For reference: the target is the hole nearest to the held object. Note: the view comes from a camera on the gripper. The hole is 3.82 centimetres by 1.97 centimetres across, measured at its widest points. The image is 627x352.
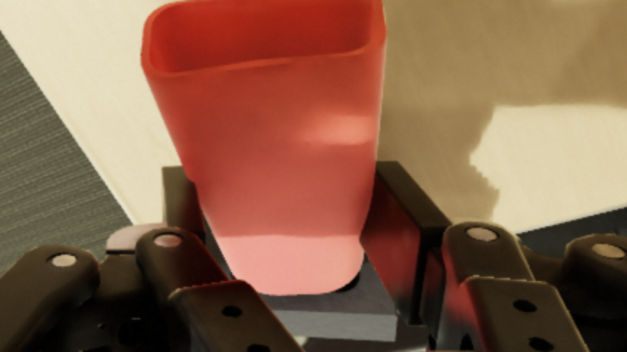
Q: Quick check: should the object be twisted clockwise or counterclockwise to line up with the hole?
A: clockwise

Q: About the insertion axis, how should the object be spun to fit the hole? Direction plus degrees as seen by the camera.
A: CW 5°

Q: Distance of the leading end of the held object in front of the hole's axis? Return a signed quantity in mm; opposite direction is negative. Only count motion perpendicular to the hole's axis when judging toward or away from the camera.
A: 5.3

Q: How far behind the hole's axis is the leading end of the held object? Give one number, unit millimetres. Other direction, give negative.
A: -5.3

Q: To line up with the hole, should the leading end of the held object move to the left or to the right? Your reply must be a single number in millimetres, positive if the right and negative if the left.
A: -0.4

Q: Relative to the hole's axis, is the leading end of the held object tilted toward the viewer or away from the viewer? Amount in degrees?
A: away, 1°

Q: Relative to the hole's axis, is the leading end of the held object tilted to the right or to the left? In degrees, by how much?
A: 0°

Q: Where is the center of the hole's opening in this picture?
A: (293, 260)

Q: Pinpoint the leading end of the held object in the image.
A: (297, 273)

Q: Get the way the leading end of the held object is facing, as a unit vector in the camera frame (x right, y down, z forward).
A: [0.26, 0.52, 0.81]

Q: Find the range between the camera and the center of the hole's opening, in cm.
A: 22.2 cm

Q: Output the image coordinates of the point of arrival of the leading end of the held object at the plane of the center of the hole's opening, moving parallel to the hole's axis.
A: (298, 276)
